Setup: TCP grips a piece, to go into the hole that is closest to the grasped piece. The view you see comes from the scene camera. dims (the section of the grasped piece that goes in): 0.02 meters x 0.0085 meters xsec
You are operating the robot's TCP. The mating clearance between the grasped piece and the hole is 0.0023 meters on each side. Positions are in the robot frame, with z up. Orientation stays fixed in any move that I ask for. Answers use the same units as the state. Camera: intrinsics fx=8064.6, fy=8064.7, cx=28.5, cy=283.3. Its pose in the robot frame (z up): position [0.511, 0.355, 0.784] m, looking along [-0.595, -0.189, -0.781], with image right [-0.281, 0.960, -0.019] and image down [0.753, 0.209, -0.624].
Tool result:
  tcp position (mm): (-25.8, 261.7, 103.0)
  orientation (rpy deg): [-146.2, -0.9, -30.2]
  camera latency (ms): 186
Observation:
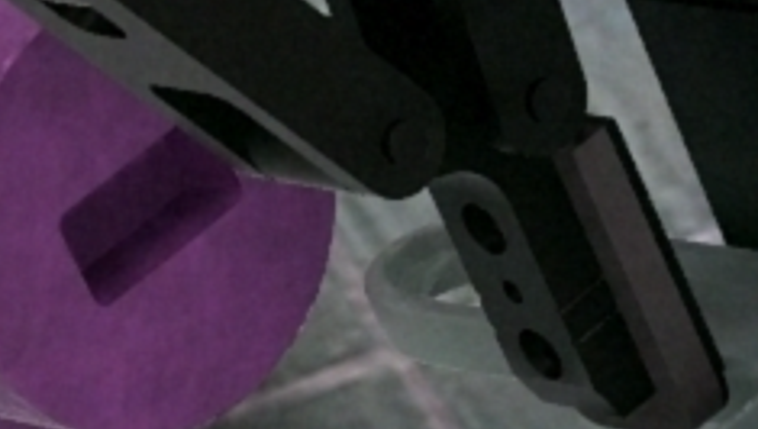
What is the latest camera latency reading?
186 ms
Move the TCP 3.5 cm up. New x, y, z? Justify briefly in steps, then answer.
Now at (-25.8, 261.7, 103.0)
Move by (0.0, 0.0, 35.0)
x: -25.8 + 0.0 = -25.8
y: 261.7 + 0.0 = 261.7
z: 103.0 + 35.0 = 138.0
So: (-25.8, 261.7, 138.0)
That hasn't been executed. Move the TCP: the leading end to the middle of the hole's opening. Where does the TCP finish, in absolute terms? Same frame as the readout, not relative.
(-36.9, 229.4, 91.0)
